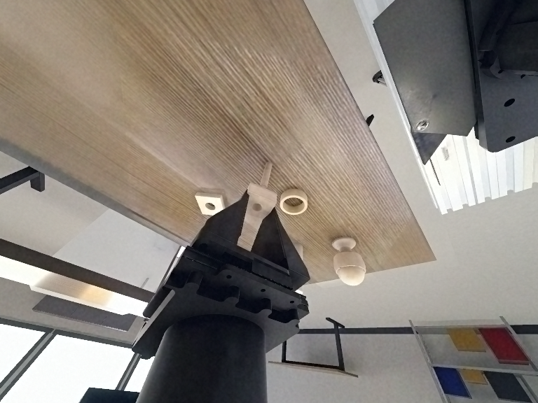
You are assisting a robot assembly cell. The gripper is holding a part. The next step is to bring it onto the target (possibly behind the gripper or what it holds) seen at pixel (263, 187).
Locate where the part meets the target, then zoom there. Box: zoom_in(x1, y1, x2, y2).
zoom_in(200, 150, 300, 250)
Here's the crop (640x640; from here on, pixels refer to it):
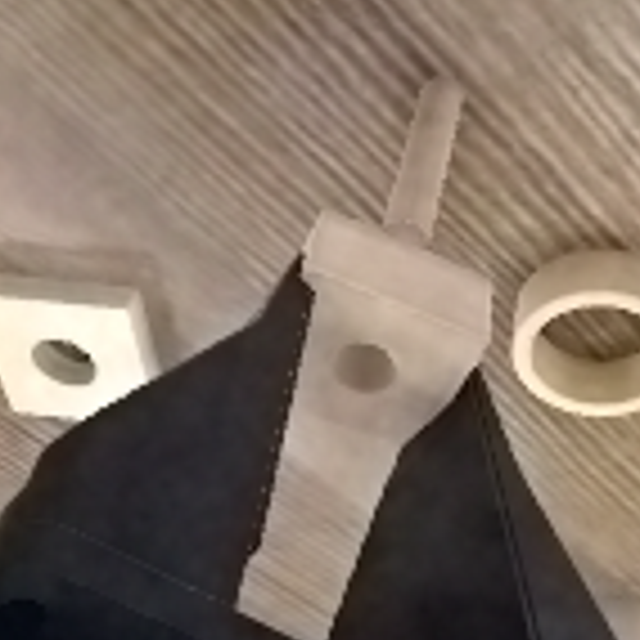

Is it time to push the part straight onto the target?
Not yet. Tilt the part's tail end 2° left and 3° farther from the camera, pivoting on its leading end. Shift the part 1.5 mm right and 2.9 mm closer to the camera. Then guide it straight on.

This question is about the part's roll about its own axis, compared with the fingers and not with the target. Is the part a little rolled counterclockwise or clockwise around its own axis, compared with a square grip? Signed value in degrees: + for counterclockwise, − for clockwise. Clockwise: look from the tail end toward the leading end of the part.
12
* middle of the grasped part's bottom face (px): (377,305)
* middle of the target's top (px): (403,240)
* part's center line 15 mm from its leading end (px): (365,365)
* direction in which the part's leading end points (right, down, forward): [0.08, -0.64, 0.76]
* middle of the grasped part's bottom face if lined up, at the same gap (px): (389,295)
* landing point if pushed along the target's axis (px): (391,250)
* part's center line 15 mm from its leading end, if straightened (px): (360,368)
